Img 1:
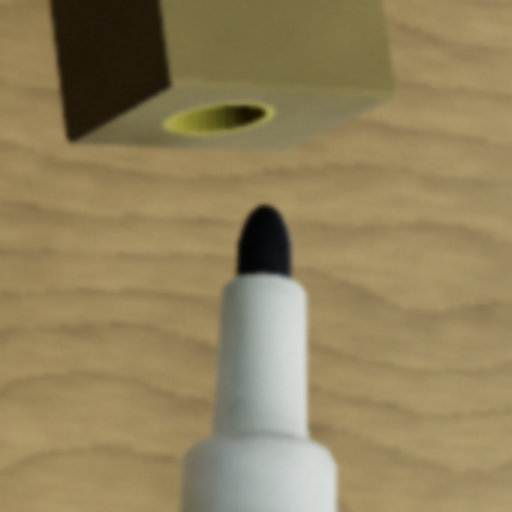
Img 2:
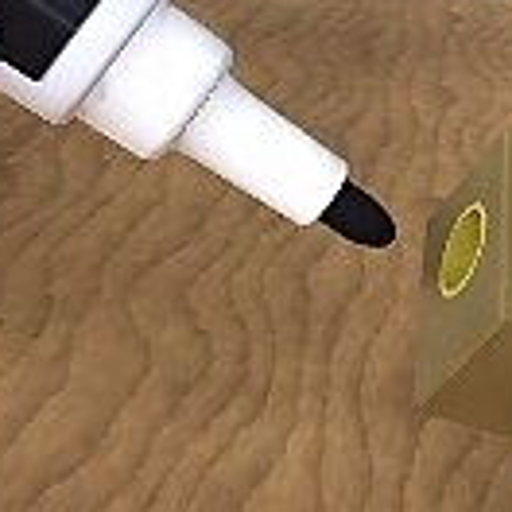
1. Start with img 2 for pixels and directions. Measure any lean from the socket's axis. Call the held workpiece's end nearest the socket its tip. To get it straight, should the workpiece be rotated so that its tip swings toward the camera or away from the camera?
Away from the camera

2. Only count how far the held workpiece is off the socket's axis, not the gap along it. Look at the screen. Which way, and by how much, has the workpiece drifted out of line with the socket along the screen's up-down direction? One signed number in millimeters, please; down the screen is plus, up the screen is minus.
+1 mm

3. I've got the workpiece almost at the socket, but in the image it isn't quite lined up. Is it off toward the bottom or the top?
bottom

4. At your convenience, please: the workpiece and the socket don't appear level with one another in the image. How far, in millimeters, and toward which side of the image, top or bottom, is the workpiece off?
Toward the bottom, 1 mm

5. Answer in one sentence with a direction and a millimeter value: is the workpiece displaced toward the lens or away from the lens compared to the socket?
It is displaced 2 mm toward the lens.

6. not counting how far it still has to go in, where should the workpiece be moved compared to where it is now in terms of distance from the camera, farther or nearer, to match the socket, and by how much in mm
farther, 2 mm

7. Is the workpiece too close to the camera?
Yes.

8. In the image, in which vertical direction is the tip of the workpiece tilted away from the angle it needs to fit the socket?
Down

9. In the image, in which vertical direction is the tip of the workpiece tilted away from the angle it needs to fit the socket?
Down

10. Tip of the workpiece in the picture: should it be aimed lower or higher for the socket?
higher
